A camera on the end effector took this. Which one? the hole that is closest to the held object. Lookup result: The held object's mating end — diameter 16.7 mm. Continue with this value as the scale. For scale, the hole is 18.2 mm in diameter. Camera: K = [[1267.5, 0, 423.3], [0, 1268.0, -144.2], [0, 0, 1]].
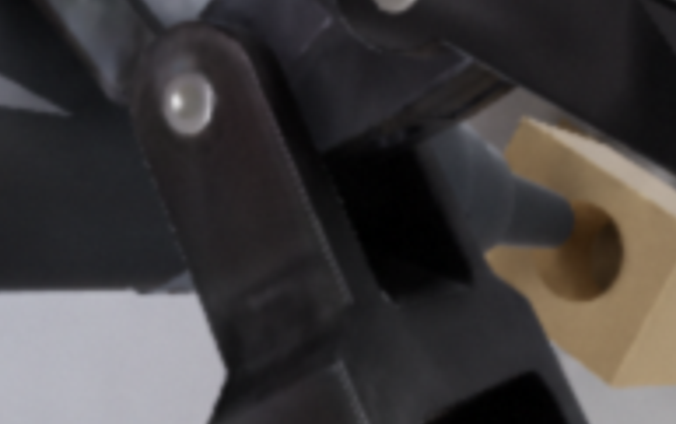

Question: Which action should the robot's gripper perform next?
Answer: Tilt the held object's rear end 4° towards the camera, pivoting on its leading end. Shift the held object 4.4 mm down in the image and 2.2 mm towards the camera. Then guide it straight in.
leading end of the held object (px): [550, 220]
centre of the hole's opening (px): [577, 250]
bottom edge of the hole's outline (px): [570, 301]
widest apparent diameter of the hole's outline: 102 px
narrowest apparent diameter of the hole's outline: 90 px
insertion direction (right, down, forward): [0.50, 0.32, 0.81]
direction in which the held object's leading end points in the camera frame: [0.56, 0.34, 0.76]
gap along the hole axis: 9.1 mm
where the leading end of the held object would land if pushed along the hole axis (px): [570, 224]
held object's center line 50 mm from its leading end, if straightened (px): [411, 191]
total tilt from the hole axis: 5°
